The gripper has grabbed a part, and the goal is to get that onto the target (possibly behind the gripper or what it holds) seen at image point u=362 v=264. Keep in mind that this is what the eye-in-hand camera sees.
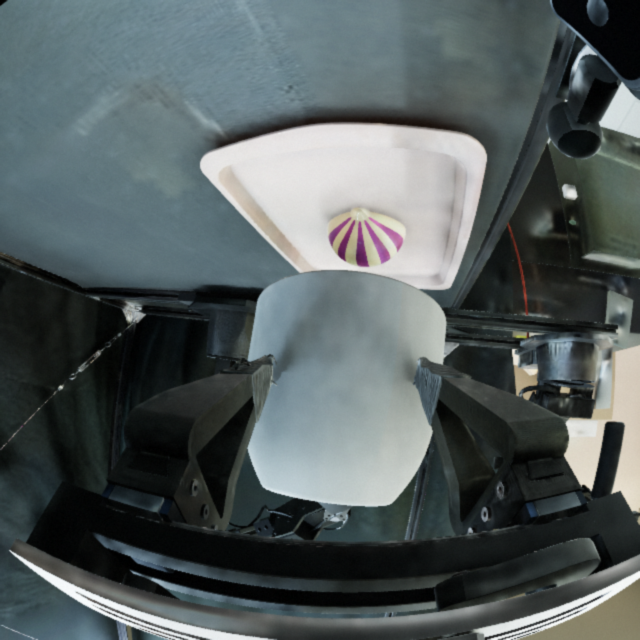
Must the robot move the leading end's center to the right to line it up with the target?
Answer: yes
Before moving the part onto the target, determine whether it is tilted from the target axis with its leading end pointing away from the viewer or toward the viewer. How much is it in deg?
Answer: 15° away
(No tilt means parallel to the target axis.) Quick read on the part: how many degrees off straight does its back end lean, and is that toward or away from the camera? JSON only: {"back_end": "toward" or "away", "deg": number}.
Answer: {"back_end": "toward", "deg": 15}
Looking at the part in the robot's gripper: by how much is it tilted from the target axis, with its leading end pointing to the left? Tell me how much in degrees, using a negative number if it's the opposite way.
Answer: 0
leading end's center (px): (350, 322)
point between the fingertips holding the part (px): (345, 365)
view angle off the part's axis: 64°
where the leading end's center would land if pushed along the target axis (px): (357, 263)
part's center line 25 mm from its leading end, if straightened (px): (346, 359)
